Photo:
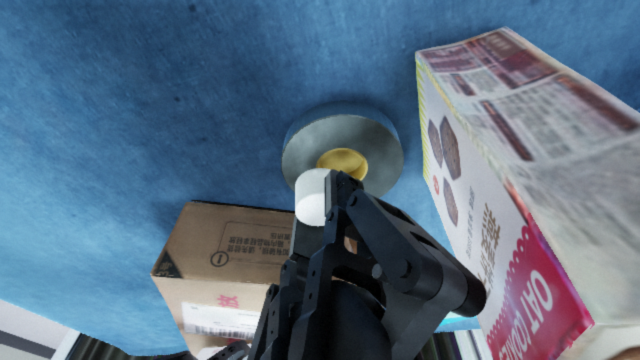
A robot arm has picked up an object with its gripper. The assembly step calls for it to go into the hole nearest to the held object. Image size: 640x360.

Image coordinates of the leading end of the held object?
(318, 184)
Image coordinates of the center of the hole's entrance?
(341, 169)
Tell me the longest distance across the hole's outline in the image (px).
48
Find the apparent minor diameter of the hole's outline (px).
36
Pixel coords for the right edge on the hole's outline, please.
(365, 168)
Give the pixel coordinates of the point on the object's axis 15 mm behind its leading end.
(320, 200)
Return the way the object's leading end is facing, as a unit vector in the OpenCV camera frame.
[-0.11, -0.71, 0.69]
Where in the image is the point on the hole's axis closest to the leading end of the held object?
(342, 183)
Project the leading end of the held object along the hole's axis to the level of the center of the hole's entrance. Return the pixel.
(318, 169)
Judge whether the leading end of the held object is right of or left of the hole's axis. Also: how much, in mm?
17 mm left
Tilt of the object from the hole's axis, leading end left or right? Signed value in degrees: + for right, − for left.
-7
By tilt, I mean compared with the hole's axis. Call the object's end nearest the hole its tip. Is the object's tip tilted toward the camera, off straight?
Yes.
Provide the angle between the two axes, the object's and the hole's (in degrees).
8
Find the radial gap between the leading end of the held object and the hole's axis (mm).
17
